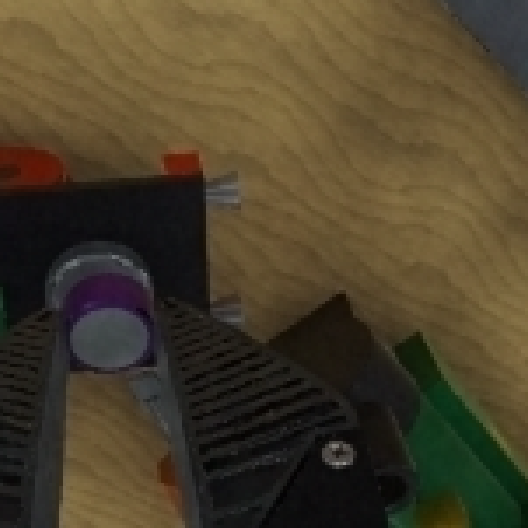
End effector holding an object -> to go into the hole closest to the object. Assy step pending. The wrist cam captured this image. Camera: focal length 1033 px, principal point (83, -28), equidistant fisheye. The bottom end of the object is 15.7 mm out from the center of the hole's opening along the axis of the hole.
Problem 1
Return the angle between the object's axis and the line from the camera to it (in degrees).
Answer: 35.5 degrees
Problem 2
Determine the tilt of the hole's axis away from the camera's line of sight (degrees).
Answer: 33.5 degrees
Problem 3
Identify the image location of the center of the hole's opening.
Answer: (99, 300)
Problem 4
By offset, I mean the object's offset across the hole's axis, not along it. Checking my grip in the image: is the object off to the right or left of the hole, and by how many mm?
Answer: Right, 1.6 mm
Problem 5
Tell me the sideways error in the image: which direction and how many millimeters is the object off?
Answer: Right, 1.6 mm
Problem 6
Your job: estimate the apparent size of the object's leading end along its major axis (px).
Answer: 92 px
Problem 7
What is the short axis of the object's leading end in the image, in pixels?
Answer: 73 px
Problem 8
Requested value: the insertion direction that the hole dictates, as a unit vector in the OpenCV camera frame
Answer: [-0.01, -0.26, 0.96]
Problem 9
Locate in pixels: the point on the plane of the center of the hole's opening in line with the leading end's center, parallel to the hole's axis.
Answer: (105, 267)
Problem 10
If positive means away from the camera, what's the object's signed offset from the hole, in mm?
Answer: -8.2 mm
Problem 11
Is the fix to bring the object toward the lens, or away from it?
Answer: Away from the lens, 8.2 mm.
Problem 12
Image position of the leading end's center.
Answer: (108, 309)
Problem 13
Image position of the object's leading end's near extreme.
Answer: (106, 271)
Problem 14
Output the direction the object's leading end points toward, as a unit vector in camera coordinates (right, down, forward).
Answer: [-0.01, -0.29, 0.96]
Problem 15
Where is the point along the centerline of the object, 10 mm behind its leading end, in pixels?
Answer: (109, 339)
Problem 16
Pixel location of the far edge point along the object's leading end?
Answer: (109, 344)
